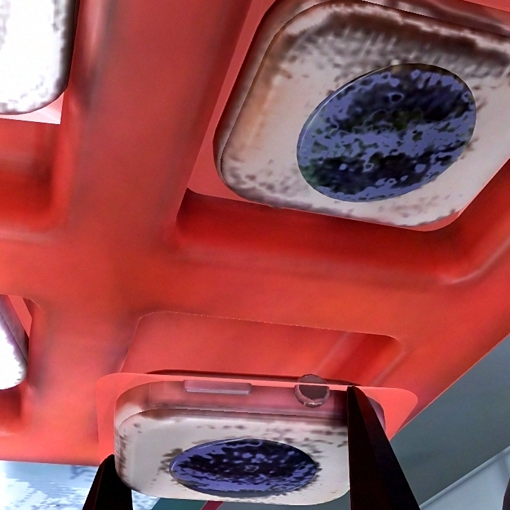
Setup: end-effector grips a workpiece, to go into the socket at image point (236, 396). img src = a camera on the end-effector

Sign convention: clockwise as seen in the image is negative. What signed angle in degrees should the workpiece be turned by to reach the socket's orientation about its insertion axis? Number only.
-11
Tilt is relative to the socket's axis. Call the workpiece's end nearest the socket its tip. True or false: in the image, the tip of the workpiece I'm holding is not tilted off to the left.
True
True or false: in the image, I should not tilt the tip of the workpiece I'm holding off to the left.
False
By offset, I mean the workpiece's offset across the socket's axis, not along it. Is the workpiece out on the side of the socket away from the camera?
No
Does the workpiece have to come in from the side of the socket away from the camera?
No
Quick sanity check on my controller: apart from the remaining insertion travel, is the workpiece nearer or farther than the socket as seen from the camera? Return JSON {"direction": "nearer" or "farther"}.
{"direction": "nearer"}
